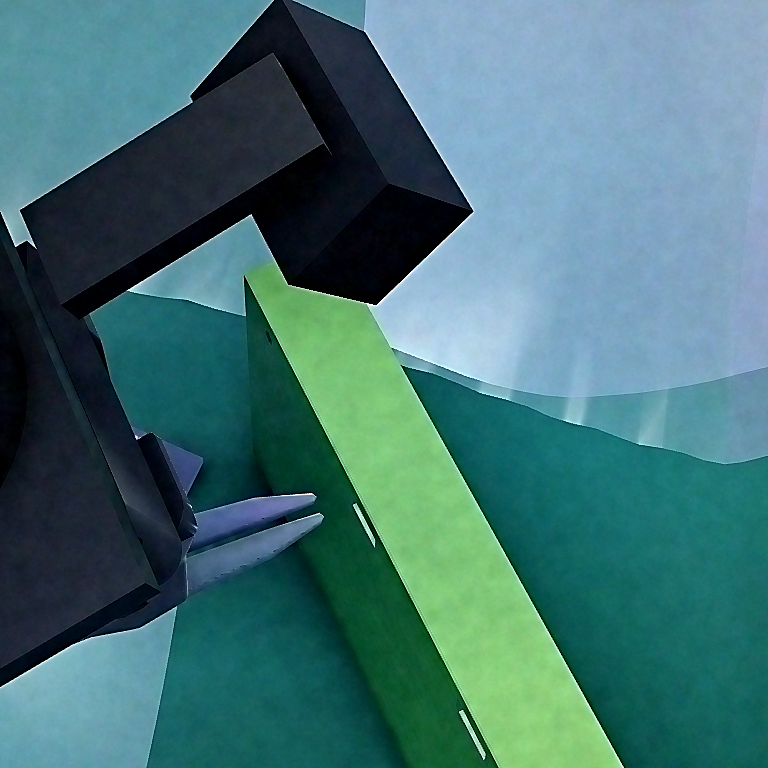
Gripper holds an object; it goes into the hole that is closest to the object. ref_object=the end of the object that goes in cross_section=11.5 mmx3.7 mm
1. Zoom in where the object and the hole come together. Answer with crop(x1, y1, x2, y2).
crop(160, 400, 410, 650)
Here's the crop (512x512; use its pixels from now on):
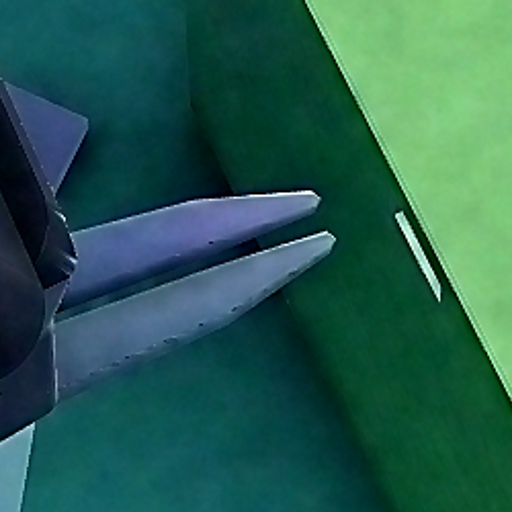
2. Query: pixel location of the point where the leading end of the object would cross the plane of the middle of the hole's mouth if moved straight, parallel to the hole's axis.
(392, 192)
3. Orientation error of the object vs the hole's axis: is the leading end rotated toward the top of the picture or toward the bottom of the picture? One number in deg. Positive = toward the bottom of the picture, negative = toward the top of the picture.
2.0
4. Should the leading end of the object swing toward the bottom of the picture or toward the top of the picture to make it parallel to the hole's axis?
Up
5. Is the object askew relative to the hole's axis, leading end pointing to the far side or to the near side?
Far side
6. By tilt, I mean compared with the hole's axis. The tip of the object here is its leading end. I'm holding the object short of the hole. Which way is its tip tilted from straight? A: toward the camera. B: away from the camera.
B
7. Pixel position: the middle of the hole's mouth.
(417, 250)
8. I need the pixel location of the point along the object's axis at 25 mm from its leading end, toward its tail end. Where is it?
(126, 291)
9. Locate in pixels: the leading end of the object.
(329, 217)
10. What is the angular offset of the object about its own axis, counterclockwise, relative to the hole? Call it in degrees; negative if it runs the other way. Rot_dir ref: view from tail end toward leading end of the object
-0.8
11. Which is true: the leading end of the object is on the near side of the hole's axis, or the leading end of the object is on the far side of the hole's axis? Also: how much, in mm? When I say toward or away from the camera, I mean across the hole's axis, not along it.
Far side, 0.4 mm
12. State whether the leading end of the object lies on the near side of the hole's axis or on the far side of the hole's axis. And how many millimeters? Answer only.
Far side, 0.4 mm
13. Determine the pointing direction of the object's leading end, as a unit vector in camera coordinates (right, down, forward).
[0.90, -0.31, 0.33]
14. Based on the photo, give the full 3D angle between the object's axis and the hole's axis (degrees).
4.9°
